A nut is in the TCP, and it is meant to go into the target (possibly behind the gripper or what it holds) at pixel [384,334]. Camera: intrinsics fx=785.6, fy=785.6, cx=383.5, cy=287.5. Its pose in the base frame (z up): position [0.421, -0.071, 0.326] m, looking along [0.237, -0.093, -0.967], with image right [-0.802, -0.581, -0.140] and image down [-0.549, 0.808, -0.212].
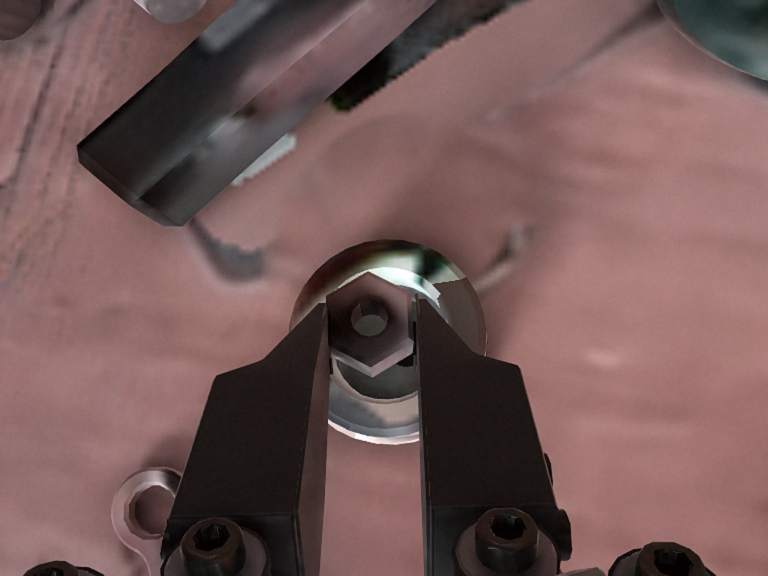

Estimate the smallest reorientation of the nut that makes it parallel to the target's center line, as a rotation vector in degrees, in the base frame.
[-8, 3, 0]
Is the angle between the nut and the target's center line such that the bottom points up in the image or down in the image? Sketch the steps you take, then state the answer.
Bottom at [371, 332]
10 mm back along its center line: [369, 317]
If it were straight, that would be at [361, 322]
The difference has a component of 5.5 px up in the image
At about 6.2 px/mm, that's 5.5 / 6.2 = 0.9 mm
Its rear end leans asin(0.9 / 10) = 5° that way, so its bottom points down in the image
Answer: down
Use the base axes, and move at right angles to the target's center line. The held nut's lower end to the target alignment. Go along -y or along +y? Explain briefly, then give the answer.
Move right ≈ 0.5 mm, along [-0.81, -0.59, 0.00]
Move down in the image ≈ -1.7 mm, along [-0.59, 0.81, 0.00]
y: 0.5 × -0.59 + -1.7 × 0.81 = -1.7 mm
Answer: -y
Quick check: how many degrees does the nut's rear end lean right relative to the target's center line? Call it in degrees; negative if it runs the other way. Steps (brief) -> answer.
Bottom at [371, 332]
10 mm back along its center line: [369, 317]
If it were straight, that would be at [361, 322]
The difference has a component of 7.6 px right
At about 6.21 px/mm, that's 7.6 / 6.21 = 1.2 mm
Its rear end leans asin(1.2 / 10) = 7° that way, so its bottom points left
Answer: 7
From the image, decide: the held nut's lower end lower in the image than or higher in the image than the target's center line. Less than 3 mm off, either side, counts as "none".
none
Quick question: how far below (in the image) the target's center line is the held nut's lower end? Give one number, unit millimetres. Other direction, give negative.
1.7
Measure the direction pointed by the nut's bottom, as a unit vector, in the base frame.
[0.05, 0.14, -0.99]
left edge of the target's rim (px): [318, 335]
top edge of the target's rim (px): [384, 268]
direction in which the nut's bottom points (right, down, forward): [0.02, 0.30, 0.95]
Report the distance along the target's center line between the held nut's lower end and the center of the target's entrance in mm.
Can't tell exactly when looking along the axis: about 9 to 24 mm. A look from the side would help.
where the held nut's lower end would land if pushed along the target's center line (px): [382, 343]
